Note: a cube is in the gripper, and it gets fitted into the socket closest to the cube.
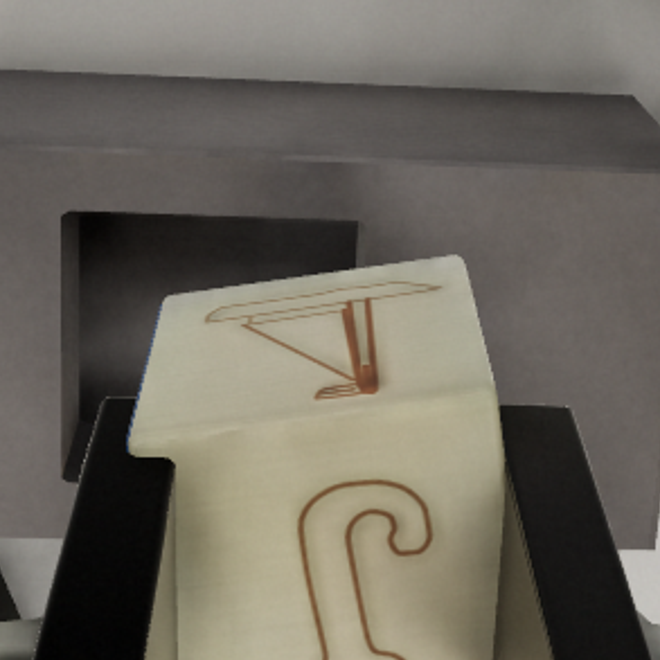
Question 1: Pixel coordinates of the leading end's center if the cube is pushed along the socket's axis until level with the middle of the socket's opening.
(329, 349)

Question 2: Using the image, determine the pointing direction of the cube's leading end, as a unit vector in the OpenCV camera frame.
[-0.04, -0.30, 0.95]

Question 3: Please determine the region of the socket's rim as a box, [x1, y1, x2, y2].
[60, 210, 366, 489]

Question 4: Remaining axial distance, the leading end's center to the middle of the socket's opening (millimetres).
14.1 mm

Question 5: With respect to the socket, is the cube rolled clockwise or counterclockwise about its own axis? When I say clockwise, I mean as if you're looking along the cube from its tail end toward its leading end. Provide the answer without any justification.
counterclockwise

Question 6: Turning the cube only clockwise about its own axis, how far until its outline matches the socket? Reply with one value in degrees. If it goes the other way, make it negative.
11

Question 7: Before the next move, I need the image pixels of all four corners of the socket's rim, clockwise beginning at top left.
(60, 210), (366, 220), (351, 489), (61, 482)

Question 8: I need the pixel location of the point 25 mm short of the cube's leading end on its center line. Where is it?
(335, 544)

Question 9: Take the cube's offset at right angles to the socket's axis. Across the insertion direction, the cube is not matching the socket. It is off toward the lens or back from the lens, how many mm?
Toward the lens, 0.8 mm.

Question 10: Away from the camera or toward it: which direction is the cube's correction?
Away from the camera.

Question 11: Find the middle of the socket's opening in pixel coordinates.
(211, 354)

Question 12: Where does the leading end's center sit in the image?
(333, 406)

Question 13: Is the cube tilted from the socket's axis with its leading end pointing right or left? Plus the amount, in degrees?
right, 1°

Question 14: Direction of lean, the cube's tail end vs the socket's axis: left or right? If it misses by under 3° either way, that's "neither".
neither

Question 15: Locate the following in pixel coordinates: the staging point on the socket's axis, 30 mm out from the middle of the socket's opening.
(194, 491)

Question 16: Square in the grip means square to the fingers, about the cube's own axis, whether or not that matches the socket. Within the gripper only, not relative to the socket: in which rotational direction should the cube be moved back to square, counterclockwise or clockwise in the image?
Clockwise

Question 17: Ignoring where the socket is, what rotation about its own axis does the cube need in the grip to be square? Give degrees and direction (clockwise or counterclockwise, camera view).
10° clockwise

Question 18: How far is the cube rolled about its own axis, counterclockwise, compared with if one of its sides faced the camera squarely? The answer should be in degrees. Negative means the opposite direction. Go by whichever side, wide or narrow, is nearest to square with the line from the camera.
7

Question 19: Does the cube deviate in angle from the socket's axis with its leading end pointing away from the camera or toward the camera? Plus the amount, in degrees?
toward, 1°

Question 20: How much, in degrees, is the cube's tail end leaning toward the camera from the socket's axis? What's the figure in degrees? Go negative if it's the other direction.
-1
